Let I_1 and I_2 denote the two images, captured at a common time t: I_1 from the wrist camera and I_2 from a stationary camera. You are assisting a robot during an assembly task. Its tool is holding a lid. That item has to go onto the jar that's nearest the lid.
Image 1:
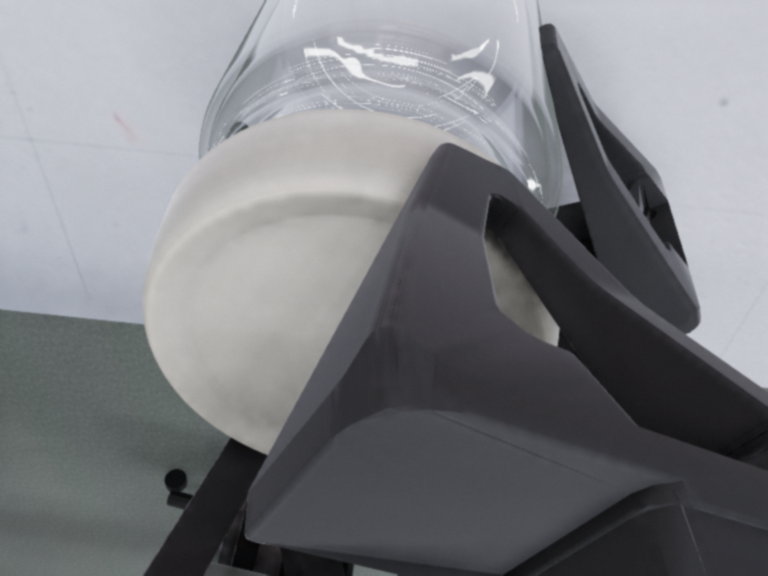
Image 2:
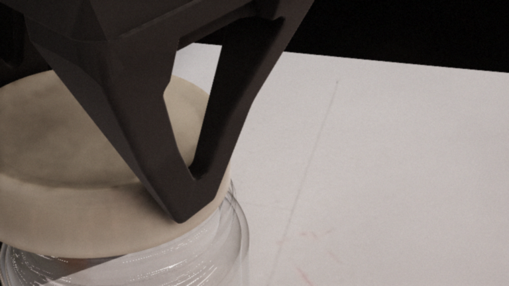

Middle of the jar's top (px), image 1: (367, 251)
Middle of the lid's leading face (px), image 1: (357, 290)
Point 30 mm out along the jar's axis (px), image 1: (348, 361)
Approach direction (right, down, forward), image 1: [0.10, -0.71, 0.70]
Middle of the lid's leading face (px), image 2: (102, 169)
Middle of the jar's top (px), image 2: (121, 188)
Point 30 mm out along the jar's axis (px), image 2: (110, 107)
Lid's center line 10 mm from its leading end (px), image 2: (101, 143)
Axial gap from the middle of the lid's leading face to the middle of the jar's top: 5.6 mm
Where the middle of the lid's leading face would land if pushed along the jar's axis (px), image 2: (105, 183)
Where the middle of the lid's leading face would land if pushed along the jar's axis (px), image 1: (360, 272)

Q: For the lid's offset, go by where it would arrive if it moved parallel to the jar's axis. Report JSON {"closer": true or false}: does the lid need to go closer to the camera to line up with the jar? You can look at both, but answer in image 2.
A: {"closer": true}

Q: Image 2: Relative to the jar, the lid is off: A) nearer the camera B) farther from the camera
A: B

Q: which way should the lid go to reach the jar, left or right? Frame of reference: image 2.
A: right

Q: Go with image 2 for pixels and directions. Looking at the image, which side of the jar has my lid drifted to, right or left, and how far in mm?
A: Left, 5.0 mm

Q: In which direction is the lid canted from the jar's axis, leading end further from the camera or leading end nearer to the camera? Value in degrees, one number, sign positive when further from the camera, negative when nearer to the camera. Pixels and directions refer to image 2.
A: +3

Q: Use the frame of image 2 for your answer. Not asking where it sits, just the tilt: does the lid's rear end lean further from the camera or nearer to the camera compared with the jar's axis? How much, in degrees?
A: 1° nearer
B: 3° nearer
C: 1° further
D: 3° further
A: B
